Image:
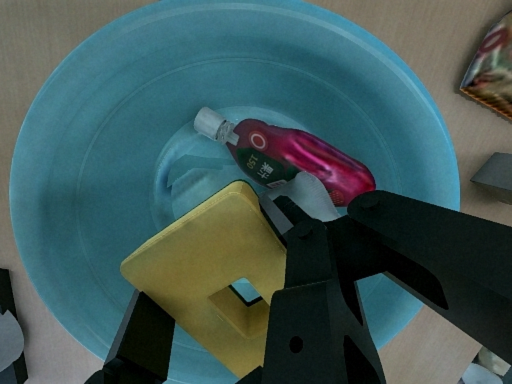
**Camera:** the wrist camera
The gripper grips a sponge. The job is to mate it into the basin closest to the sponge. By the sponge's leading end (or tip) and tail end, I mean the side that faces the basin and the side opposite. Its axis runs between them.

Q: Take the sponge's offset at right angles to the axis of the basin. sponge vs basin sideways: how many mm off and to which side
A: 2.2 mm, right
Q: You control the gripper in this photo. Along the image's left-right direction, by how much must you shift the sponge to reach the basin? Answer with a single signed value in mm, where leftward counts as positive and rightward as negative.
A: +2.2 mm
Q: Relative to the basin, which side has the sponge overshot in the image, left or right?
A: Right
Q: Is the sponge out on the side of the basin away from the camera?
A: Yes
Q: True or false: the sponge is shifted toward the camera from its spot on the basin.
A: False
